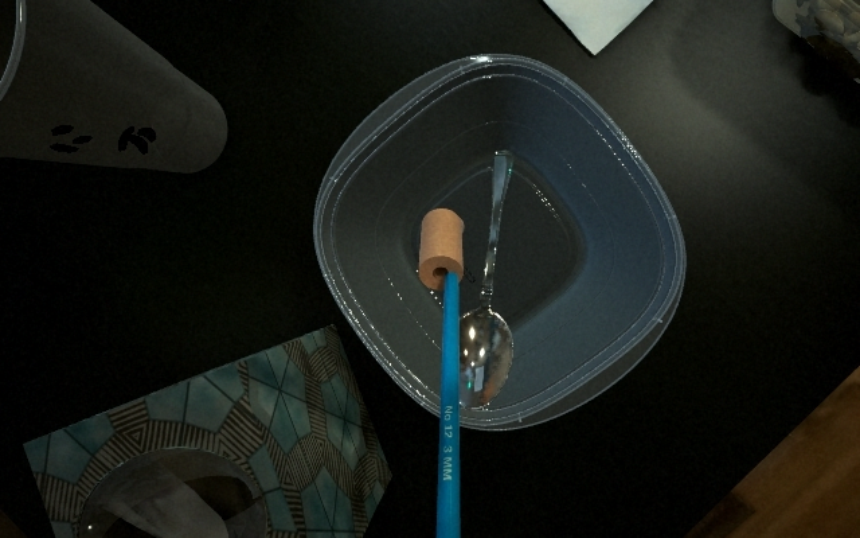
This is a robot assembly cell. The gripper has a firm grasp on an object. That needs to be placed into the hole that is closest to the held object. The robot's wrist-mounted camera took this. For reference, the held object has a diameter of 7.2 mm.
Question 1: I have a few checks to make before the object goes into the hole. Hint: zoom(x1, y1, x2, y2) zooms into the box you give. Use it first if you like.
zoom(380, 210, 520, 350)
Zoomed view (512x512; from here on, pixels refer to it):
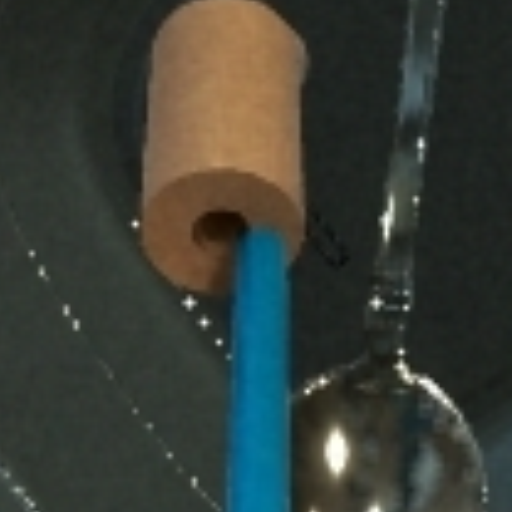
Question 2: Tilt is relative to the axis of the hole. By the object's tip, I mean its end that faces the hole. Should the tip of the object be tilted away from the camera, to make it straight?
No
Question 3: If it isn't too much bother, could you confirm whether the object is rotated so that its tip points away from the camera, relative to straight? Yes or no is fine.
Yes
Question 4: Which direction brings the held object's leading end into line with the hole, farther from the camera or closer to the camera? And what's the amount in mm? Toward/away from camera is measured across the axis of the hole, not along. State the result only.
0.6 mm closer
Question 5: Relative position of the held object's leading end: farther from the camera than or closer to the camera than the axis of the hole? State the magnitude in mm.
0.6 mm farther
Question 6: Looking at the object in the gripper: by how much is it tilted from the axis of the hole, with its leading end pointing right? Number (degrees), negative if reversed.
+1
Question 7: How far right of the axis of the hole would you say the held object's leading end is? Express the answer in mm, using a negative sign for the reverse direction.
+5.7
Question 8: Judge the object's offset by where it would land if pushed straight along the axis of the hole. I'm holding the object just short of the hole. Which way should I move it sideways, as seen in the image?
Left.
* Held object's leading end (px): [261, 246]
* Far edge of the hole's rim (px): [221, 256]
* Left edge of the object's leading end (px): [236, 245]
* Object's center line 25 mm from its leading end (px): [260, 357]
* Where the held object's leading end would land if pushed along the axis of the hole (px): [261, 236]
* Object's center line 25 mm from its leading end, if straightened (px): [263, 367]
